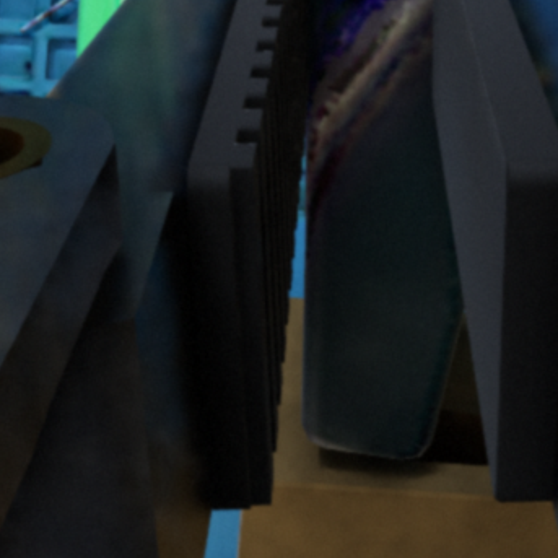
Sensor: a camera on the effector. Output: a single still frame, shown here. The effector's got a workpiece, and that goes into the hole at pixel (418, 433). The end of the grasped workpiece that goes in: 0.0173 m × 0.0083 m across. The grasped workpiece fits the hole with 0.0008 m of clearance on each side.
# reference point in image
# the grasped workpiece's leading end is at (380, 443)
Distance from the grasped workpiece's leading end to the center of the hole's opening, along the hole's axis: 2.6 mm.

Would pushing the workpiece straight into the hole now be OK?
No. Tilt the workpiece's rear end 8° right, pivoting on its leading end. Turn it 3° counterclockwise, as seen from its rear end. Shift the workpiece 4 mm right and 6 mm farther from the camera. Then slide it straight in.

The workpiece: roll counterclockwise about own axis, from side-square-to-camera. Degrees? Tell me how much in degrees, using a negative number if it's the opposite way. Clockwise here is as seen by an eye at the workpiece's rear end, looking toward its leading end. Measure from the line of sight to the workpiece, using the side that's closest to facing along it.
-2

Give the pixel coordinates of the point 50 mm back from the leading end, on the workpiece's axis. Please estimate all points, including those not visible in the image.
(372, 24)

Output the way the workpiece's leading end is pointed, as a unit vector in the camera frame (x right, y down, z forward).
[0.01, 0.94, 0.35]

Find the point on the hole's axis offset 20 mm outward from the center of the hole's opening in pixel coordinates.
(441, 288)

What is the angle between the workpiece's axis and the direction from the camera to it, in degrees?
52°

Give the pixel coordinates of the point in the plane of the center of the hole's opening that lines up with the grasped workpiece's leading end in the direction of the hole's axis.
(377, 462)

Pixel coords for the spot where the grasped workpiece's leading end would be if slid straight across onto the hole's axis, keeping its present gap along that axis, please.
(421, 415)

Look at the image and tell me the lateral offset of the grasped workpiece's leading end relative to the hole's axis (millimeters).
8 mm
